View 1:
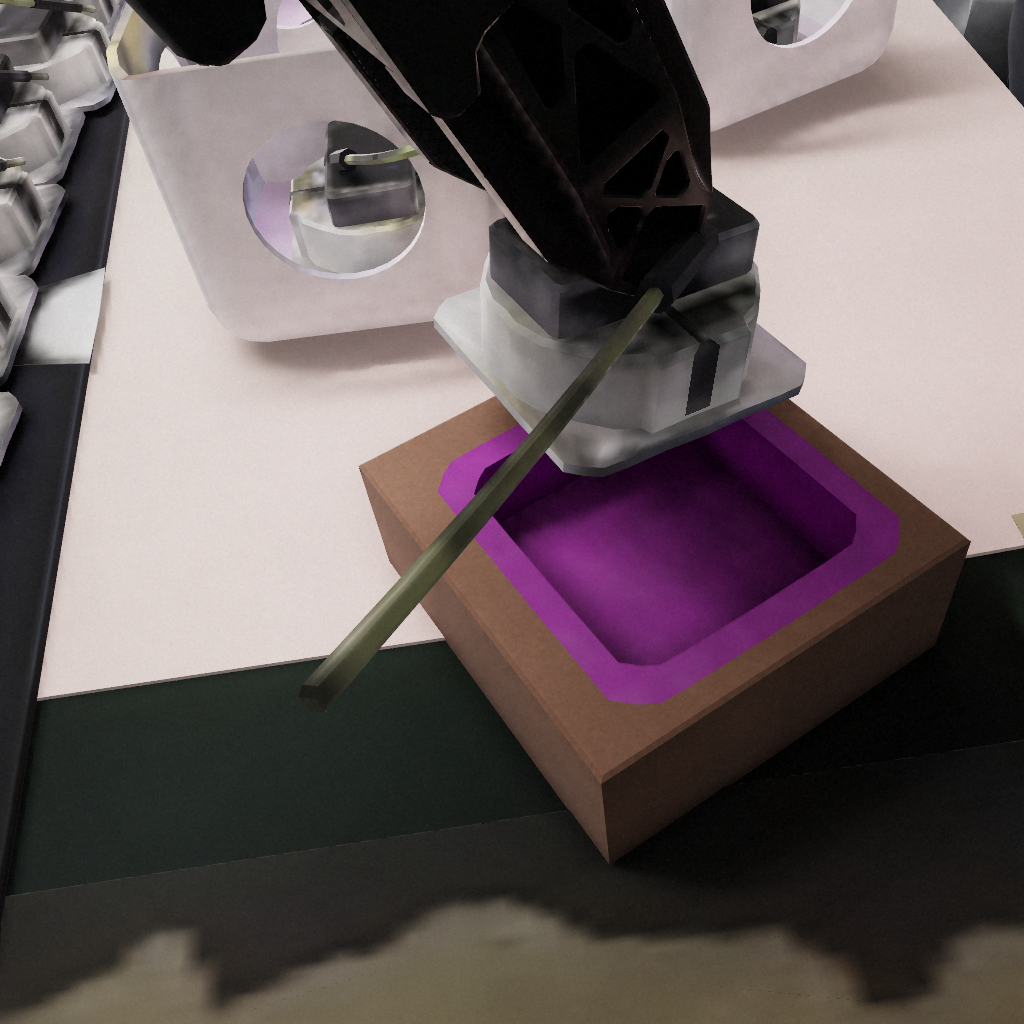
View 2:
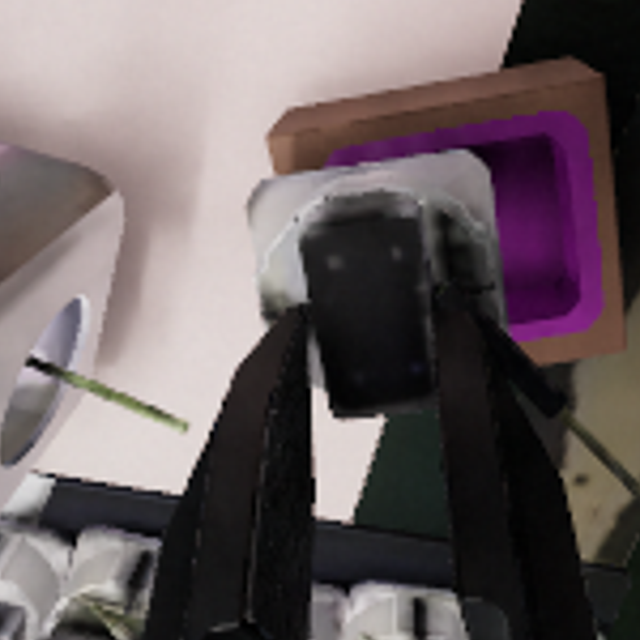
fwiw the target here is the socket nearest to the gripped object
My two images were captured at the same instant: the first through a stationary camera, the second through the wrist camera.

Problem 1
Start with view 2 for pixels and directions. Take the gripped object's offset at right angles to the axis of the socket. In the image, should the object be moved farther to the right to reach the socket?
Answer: Yes
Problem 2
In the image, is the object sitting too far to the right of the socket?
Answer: No
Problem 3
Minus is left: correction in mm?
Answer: 20 mm
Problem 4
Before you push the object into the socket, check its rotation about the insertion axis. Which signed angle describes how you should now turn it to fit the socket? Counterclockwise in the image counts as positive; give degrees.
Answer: +2°
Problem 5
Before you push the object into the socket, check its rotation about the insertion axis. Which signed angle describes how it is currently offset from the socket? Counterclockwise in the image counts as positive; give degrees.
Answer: -2°
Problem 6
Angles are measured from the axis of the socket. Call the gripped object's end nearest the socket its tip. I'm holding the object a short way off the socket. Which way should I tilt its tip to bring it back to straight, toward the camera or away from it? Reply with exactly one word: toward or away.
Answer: toward
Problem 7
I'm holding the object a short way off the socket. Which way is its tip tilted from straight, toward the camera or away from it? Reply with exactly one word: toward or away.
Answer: away
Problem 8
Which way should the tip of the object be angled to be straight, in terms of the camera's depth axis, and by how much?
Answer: Toward the camera, 7°
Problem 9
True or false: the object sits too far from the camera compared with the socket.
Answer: False
